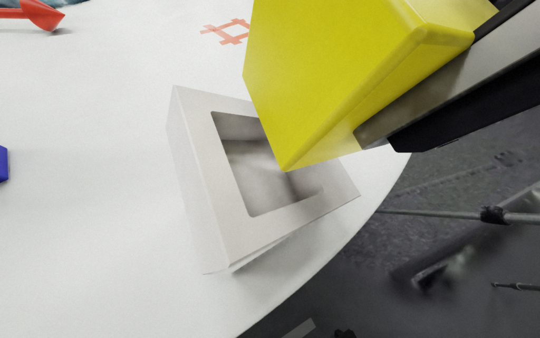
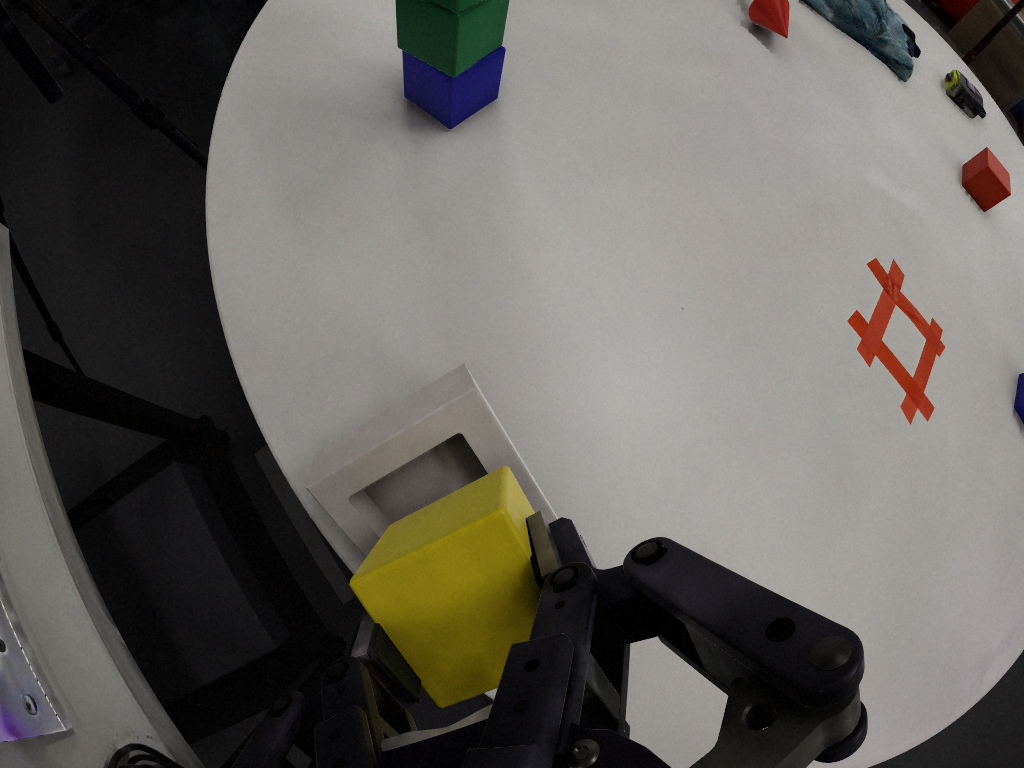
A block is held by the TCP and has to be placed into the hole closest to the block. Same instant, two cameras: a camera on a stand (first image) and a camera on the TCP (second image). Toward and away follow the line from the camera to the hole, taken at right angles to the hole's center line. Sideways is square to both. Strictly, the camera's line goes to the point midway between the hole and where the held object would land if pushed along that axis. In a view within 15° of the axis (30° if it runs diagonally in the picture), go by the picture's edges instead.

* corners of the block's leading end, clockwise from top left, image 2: (387, 525), (507, 462), (573, 577), (457, 632)
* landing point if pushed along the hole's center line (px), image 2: (471, 521)
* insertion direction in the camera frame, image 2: [-0.23, -0.32, 0.92]
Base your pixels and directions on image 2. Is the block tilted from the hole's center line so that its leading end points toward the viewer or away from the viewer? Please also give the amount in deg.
away, 17.9°
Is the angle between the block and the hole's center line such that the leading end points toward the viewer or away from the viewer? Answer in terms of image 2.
away
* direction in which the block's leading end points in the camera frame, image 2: [0.00, -0.06, 1.00]
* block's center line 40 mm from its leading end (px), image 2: (472, 606)
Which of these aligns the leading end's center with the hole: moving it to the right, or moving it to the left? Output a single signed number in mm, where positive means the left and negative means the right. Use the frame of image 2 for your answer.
12.0
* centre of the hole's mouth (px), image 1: (273, 155)
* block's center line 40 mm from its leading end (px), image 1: (381, 10)
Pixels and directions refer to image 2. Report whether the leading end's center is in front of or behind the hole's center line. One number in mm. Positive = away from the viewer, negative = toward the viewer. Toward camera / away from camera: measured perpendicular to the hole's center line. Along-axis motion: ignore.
6.9
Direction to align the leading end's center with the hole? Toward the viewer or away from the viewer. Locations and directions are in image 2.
toward
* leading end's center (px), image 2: (480, 553)
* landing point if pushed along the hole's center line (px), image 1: (280, 141)
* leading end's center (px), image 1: (307, 113)
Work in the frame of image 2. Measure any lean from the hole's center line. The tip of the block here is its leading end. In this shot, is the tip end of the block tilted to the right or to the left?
It's tilted to the right.
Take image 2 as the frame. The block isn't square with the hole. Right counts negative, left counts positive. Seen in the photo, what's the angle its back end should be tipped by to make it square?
-10.3°
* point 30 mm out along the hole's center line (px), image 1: (318, 111)
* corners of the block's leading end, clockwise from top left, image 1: (240, 75), (324, 74), (369, 149), (280, 174)
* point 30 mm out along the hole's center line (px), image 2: (447, 561)
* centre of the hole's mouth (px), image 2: (437, 513)
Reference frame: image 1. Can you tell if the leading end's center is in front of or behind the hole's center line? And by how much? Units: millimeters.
behind, 13.6 mm
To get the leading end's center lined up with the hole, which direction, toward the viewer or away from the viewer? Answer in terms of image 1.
toward
